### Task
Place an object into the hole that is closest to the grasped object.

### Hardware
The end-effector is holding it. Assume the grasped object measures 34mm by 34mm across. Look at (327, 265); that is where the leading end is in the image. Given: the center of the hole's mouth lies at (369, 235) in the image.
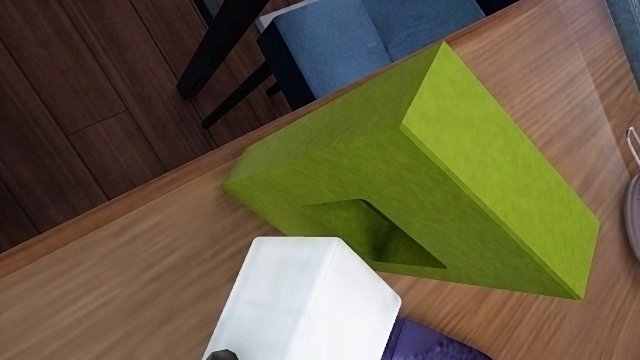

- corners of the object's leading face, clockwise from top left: (253, 234), (340, 233), (405, 298), (319, 287)
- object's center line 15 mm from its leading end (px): (308, 315)
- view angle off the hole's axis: 72°
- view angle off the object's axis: 70°
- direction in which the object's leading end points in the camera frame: [0.37, -0.78, 0.51]
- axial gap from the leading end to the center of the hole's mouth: 14.1 mm
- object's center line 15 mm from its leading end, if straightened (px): (303, 313)
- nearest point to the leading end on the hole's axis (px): (348, 276)
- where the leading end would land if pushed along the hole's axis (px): (348, 225)
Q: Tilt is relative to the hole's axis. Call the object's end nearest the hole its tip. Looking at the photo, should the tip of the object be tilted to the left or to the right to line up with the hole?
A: To the right.
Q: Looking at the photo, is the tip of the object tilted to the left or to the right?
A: To the left.
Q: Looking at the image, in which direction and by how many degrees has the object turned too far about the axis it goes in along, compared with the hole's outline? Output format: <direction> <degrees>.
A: clockwise 14
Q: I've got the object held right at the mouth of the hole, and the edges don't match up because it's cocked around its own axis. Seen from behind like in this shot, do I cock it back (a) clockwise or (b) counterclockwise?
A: b
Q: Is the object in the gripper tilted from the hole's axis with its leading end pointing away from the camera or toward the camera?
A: away
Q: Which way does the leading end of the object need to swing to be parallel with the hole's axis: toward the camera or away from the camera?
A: toward
